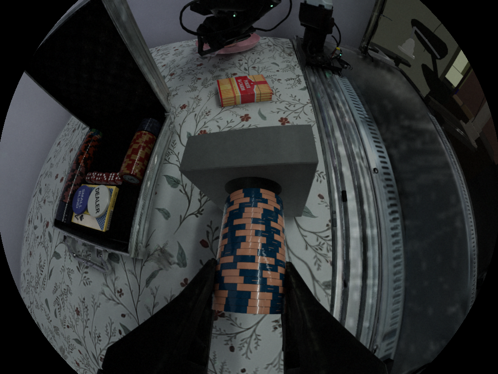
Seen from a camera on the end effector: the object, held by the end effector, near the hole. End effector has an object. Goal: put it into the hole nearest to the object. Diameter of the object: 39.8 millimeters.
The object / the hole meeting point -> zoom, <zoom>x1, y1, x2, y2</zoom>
<zoom>140, 174, 340, 374</zoom>
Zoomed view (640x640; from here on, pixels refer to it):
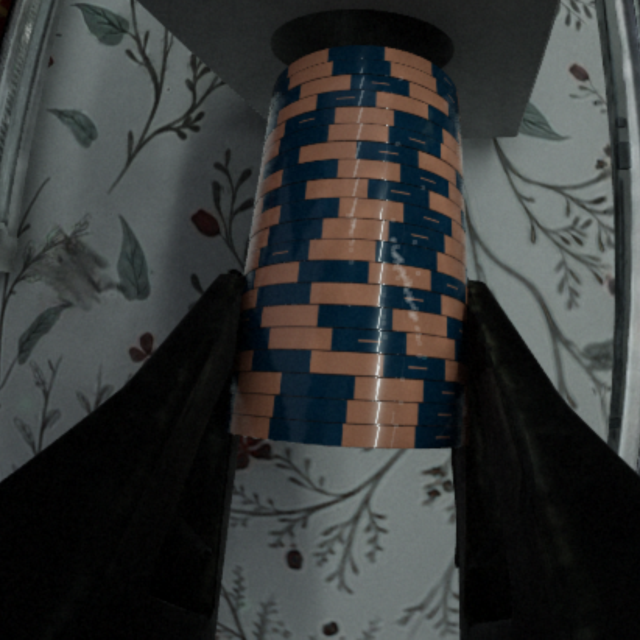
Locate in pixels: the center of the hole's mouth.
(361, 52)
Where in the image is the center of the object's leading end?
(365, 104)
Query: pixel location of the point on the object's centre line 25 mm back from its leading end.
(360, 212)
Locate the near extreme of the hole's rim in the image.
(363, 9)
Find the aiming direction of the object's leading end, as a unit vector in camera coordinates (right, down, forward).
[0.06, -0.76, 0.65]
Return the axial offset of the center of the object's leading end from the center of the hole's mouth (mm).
12.5
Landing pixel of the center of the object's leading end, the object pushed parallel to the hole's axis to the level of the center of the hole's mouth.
(367, 50)
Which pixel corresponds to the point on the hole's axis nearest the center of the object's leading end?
(359, 105)
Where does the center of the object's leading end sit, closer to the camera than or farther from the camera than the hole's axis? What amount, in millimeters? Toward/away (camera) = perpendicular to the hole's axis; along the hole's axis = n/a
0.9 mm closer
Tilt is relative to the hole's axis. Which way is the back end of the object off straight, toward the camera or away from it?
Toward the camera, by 16.0°.
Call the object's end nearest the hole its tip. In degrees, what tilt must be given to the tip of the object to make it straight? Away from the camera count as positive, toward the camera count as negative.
-16.0°
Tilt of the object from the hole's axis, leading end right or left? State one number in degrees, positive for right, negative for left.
0.5
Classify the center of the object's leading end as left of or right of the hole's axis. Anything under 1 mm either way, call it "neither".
Right
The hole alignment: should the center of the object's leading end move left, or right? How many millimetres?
1.3 mm left
